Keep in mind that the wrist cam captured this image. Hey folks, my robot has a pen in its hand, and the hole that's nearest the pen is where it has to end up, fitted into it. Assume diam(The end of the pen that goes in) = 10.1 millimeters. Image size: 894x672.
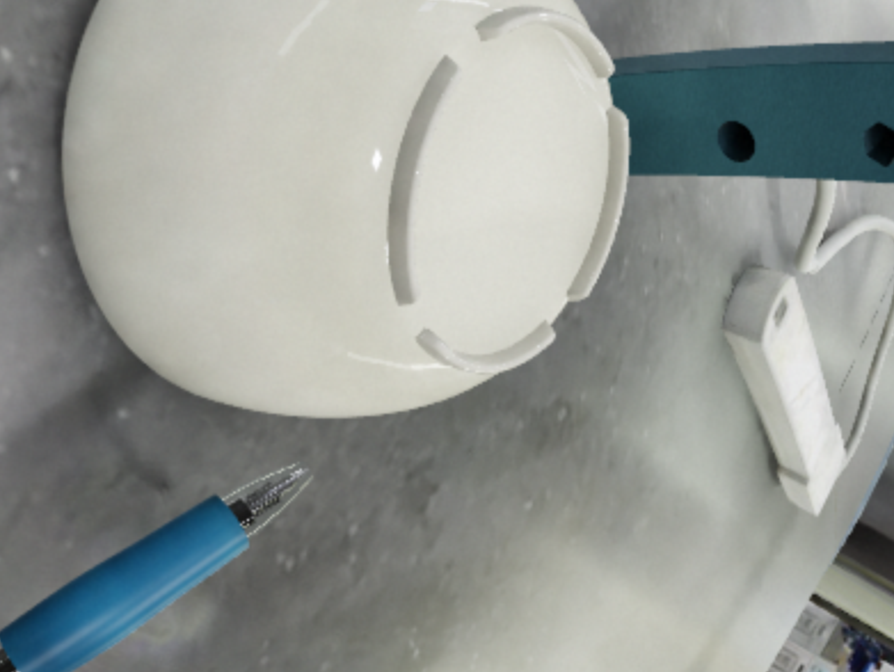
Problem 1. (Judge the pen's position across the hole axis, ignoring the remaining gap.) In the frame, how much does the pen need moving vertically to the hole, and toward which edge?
3.0 mm, toward the top edge
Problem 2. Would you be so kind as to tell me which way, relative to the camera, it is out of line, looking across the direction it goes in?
Away from the camera
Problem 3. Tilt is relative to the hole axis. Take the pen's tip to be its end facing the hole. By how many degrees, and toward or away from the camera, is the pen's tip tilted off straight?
9 degrees, toward the camera.
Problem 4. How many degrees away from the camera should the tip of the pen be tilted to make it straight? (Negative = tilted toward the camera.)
9°
